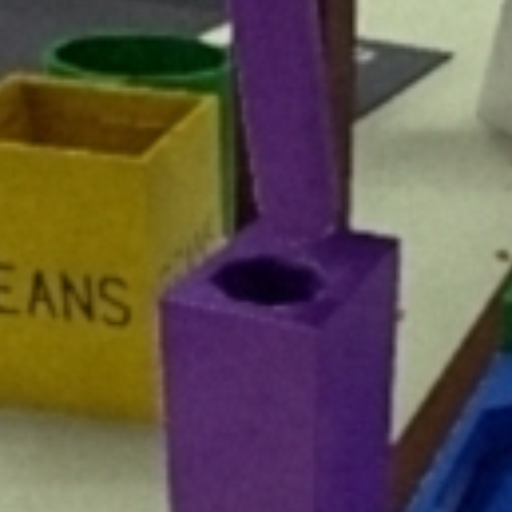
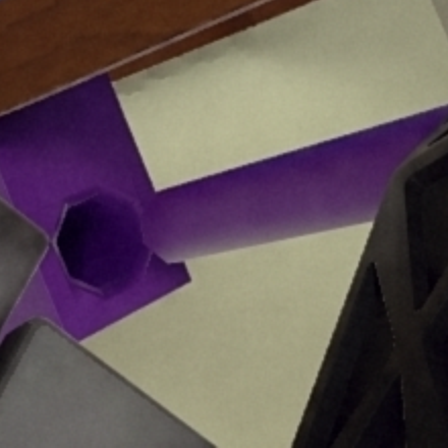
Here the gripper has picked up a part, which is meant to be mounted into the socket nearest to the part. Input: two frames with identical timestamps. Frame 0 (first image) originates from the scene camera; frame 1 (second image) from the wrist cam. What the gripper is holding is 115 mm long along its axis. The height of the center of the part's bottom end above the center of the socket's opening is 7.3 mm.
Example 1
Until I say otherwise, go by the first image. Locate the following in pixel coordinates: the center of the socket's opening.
[271, 279]
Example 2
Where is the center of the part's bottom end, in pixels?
[302, 233]
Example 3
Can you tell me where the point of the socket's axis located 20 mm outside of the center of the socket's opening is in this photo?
[270, 117]
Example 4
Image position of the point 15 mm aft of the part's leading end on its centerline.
[285, 104]
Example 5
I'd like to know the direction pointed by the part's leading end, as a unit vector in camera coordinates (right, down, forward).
[0.05, 0.90, 0.44]
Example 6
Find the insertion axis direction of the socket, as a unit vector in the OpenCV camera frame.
[-0.09, 0.87, 0.48]
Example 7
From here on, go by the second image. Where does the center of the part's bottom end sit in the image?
[166, 227]
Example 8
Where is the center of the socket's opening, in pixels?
[104, 240]
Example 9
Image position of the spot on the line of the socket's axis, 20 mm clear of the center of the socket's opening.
[191, 215]
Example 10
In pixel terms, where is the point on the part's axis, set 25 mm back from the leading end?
[259, 203]
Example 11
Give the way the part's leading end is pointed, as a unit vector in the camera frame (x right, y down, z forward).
[-0.56, 0.24, 0.79]
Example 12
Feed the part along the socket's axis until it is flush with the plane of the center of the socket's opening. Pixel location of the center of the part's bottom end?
[135, 236]
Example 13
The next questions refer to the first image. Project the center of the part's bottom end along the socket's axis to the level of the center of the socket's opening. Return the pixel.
[301, 290]
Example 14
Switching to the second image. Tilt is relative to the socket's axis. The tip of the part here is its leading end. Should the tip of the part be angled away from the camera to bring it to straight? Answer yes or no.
no
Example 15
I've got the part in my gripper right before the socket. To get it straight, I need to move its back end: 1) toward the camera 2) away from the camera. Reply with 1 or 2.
2
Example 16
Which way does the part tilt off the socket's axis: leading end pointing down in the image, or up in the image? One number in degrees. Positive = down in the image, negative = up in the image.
-0.8
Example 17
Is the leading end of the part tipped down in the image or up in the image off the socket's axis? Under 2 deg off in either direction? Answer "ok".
ok
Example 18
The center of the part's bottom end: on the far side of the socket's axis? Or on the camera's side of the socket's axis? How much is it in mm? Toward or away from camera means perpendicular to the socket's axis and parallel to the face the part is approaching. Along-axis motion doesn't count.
5 mm to the far side
